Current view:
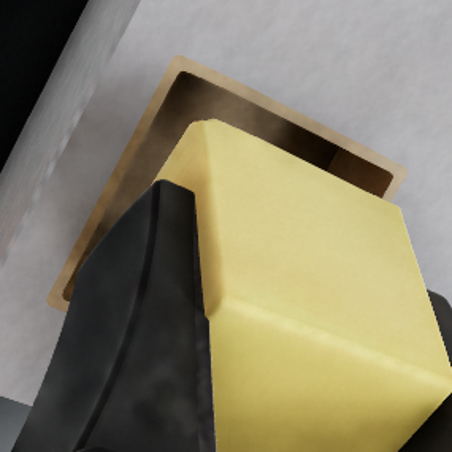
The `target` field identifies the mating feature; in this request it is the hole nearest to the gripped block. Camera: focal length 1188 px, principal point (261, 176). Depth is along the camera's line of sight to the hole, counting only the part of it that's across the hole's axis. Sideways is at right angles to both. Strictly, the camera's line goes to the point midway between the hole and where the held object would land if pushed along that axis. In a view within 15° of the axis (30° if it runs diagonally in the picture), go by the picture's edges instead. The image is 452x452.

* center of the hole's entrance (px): (230, 236)
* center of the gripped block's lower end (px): (239, 245)
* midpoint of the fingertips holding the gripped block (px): (265, 281)
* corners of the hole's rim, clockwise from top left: (181, 68), (399, 171), (274, 383), (55, 303)
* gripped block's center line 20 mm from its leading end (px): (255, 343)
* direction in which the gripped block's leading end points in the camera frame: [-0.12, -0.59, 0.80]
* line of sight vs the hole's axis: 28°
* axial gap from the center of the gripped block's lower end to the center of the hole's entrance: 0.55 cm
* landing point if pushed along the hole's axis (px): (230, 230)
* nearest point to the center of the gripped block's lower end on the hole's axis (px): (239, 251)
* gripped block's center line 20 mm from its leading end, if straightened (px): (277, 310)
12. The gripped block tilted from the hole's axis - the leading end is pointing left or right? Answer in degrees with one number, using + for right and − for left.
13
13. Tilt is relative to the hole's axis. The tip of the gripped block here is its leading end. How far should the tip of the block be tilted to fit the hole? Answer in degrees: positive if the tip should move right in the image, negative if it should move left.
-13°
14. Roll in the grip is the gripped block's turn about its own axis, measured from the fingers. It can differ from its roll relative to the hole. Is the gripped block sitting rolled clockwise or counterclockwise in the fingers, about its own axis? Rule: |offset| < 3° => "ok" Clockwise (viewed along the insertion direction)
ok
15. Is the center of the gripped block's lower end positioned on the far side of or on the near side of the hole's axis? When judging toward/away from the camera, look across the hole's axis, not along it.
near side
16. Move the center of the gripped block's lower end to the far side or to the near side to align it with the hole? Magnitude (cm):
0.09 cm to the far side
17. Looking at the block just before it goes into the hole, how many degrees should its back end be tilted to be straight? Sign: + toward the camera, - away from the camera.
+10°
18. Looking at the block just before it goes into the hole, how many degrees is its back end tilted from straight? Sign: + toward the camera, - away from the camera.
-10°
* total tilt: 16°
